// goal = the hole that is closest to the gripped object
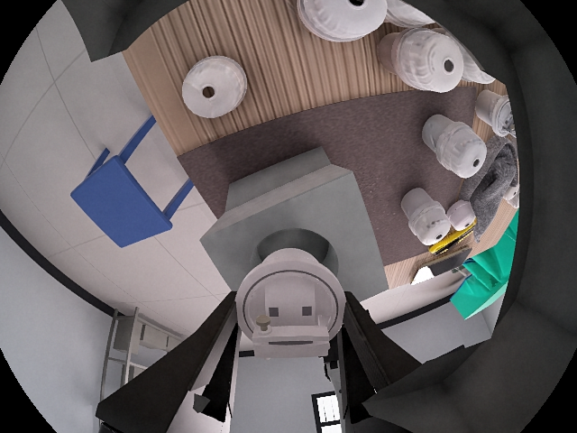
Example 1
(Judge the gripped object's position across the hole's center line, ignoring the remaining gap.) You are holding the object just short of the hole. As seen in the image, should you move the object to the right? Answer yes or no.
Yes
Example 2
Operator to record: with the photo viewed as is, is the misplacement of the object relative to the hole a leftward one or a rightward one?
Leftward
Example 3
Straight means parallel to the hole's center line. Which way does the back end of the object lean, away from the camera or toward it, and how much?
Toward the camera, 10 degrees.
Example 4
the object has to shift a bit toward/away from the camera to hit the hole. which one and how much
toward, 3.2 mm
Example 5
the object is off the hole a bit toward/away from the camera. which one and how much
away, 3.2 mm
